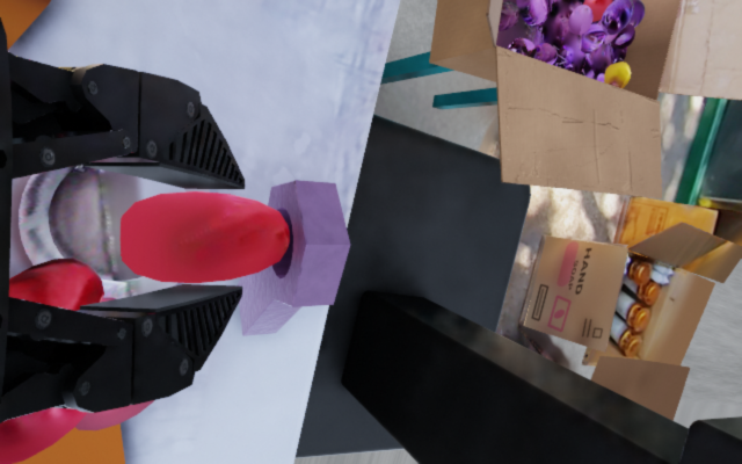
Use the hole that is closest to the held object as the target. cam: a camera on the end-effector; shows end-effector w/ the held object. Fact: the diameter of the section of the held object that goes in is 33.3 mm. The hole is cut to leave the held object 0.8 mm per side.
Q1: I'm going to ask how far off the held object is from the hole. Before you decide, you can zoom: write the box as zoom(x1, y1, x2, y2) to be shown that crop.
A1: zoom(70, 80, 390, 400)
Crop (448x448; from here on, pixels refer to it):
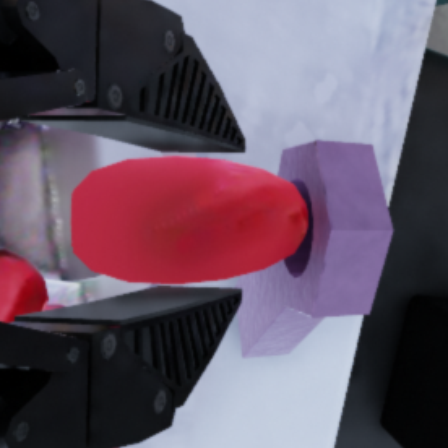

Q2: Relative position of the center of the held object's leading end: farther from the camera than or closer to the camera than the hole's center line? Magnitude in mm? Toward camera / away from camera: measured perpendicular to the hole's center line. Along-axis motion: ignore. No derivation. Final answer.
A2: 14.6 mm closer

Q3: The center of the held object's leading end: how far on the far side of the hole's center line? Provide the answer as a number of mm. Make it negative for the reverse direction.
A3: -14.6

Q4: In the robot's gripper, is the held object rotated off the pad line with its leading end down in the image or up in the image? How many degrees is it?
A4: 2° up

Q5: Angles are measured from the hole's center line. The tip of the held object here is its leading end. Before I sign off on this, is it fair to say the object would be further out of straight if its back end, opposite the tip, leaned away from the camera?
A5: Yes

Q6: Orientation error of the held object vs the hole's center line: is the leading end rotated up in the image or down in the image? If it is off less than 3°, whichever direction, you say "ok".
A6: ok

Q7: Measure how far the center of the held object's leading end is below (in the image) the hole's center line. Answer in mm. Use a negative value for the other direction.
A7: -3.0

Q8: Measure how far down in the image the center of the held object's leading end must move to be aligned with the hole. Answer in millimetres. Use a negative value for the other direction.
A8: 3.0
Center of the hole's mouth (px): (295, 227)
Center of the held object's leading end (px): (305, 218)
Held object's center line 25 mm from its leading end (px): (226, 219)
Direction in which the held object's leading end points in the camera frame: [0.91, 0.00, 0.41]
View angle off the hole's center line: 71°
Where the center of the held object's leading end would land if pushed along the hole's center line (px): (310, 218)
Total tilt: 6°
